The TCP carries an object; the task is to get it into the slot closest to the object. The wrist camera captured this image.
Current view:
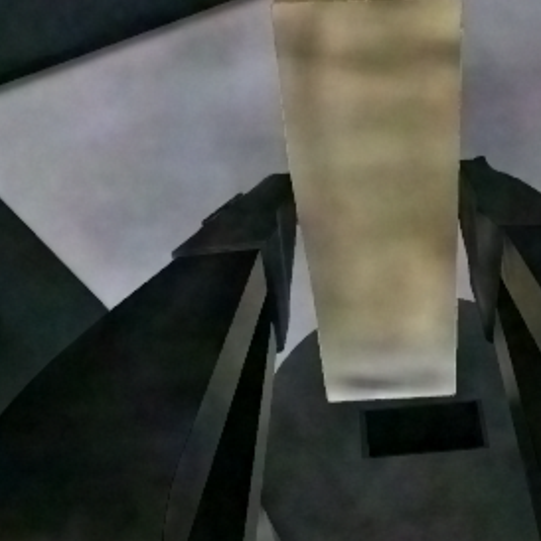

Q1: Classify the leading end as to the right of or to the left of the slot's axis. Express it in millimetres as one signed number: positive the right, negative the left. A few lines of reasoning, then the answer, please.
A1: Leading end at (390, 380), slot at (423, 428)
Gap along the axis ≈ 28.1 mm
Pushed straight in, it lands at (395, 451)
Its miss has a component of 28.4 px to the left
Scale that way ≈ 4.51 px/mm
Offset = 28.4 / 4.51 = 6.3 mm
So: -6.3
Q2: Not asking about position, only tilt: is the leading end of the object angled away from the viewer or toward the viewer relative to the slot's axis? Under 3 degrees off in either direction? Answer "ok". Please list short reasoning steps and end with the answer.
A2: Leading end at (390, 380)
50 mm back along its center line: (377, 159)
If it were straight, that would be at (377, 197)
The difference has a component of 42.5 px away from the viewer
At about 4.33 px/mm, that's 42.5 / 4.33 = 9.8 mm
Its rear end leans asin(9.8 / 50) = 11° that way, so its leading end points toward the viewer
So: toward
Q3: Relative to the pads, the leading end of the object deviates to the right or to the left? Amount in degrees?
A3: 1 degree right
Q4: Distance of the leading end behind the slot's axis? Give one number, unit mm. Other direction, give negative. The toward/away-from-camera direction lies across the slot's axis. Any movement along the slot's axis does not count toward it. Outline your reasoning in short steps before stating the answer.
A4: Leading end at (390, 380), slot at (423, 428)
Gap along the axis ≈ 28.1 mm
Pushed straight in, it lands at (395, 451)
Its miss has a component of 22.4 px toward the viewer
Scale that way ≈ 4.19 px/mm
Offset = 22.4 / 4.19 = 5.3 mm
So: -5.3
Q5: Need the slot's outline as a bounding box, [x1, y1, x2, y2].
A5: [363, 401, 485, 456]
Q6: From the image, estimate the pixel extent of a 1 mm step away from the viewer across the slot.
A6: 4.1
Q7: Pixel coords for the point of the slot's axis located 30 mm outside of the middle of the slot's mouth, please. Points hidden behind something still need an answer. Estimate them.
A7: (421, 350)
